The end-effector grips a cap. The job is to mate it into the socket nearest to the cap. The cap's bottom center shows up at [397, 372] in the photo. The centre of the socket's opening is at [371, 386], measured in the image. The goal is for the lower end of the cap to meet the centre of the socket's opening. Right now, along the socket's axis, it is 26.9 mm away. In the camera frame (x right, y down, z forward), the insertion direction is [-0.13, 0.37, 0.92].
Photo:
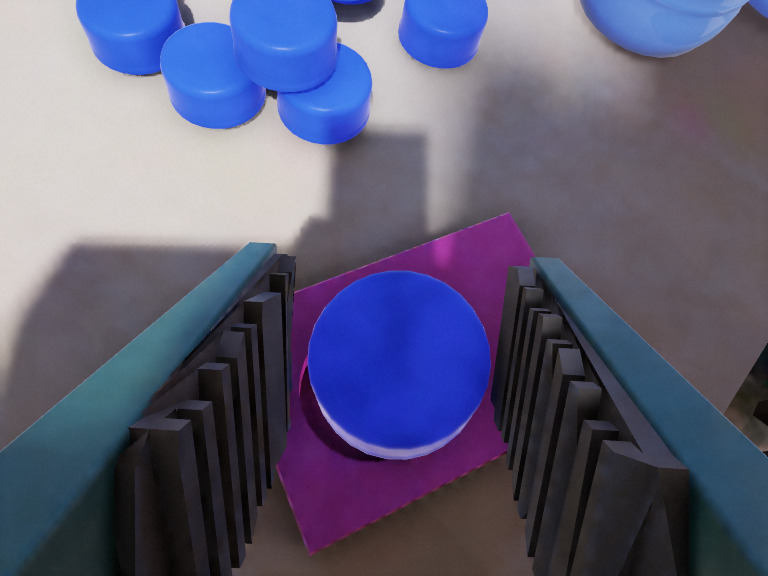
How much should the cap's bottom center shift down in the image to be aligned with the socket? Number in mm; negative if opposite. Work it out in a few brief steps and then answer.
Bottom at [397, 372], socket at [371, 386]
Gap along the axis ≈ 26.9 mm
Pushed straight in, it lands at [378, 398]
Its miss has a component of 12.1 px down in the image
Scale that way ≈ 4.47 px/mm
Offset = 12.1 / 4.47 = 2.7 mm
So: -2.7
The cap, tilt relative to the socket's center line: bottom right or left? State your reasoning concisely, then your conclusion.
Bottom at [397, 372]
10 mm back along its center line: [398, 357]
If it were straight, that would be at [406, 358]
The difference has a component of 8.0 px left
At about 6.27 px/mm, that's 8.0 / 6.27 = 1.3 mm
Its tail end leans asin(1.3 / 10) = 7° that way, so its bottom points right
So: right
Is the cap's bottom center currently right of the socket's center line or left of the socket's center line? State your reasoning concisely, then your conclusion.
Bottom at [397, 372], socket at [371, 386]
Gap along the axis ≈ 26.9 mm
Pushed straight in, it lands at [378, 398]
Its miss has a component of 7.2 px right
Scale that way ≈ 4.42 px/mm
Offset = 7.2 / 4.42 = 1.6 mm
So: right
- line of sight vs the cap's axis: 14°
